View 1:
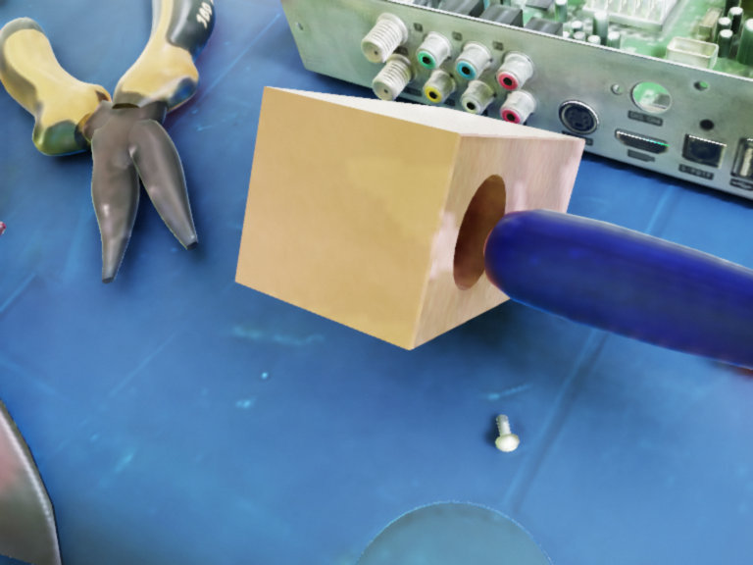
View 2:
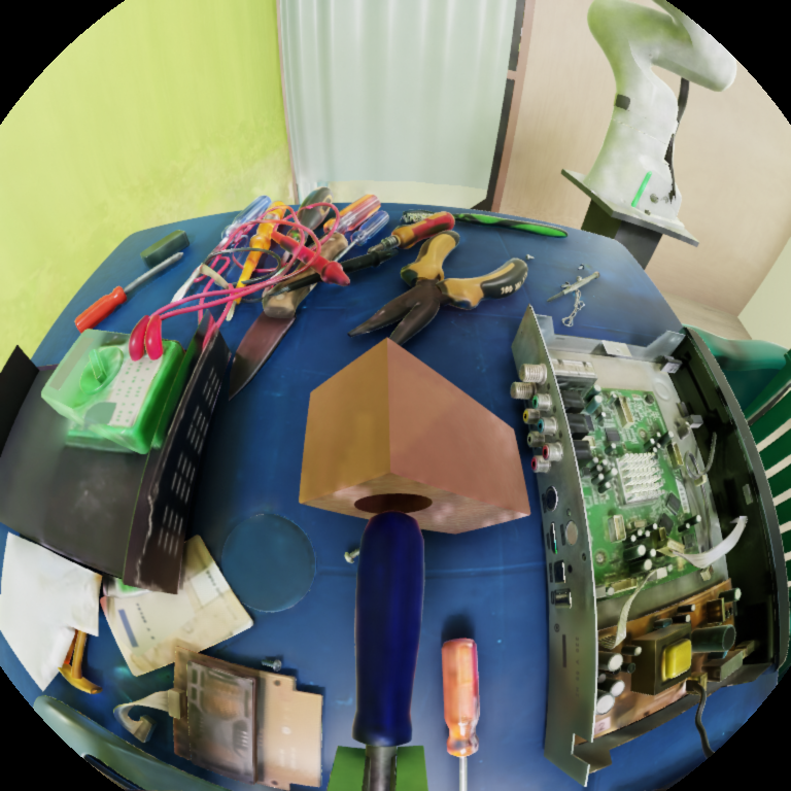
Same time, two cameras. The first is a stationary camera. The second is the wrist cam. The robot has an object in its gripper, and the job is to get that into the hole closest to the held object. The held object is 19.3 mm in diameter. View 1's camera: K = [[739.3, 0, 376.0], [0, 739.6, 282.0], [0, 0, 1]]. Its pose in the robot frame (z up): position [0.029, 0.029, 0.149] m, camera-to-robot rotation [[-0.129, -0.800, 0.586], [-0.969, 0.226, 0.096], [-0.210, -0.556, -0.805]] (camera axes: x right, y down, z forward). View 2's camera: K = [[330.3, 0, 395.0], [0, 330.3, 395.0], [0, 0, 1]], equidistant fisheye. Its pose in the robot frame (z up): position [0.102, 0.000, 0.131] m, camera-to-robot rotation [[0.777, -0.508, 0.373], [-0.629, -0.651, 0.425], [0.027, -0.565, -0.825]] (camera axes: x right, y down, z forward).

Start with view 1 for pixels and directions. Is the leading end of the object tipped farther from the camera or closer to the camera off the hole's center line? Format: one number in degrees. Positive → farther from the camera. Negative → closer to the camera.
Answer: 9

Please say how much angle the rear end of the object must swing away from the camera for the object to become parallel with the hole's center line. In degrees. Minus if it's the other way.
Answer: 9

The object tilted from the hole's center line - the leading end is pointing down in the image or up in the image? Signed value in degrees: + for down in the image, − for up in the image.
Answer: 1

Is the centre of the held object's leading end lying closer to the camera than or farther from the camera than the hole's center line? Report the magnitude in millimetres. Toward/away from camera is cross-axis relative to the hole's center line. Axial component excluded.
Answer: farther, 2.5 mm

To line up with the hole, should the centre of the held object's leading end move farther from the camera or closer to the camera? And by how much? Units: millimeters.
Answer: closer, 2.5 mm
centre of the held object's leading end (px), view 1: (493, 244)
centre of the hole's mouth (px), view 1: (480, 233)
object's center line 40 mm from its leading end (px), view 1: (696, 304)
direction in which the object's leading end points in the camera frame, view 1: [-0.77, -0.28, 0.57]
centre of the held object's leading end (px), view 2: (393, 514)
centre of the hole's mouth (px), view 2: (393, 504)
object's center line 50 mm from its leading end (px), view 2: (385, 677)
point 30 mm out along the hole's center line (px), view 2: (396, 602)
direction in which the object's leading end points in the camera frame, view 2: [0.04, -0.74, 0.68]
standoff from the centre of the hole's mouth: 2.4 mm
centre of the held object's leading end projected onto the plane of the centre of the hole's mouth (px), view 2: (393, 507)
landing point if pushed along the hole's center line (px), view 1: (482, 241)

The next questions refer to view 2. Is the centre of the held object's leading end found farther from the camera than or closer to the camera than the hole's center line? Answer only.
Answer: farther
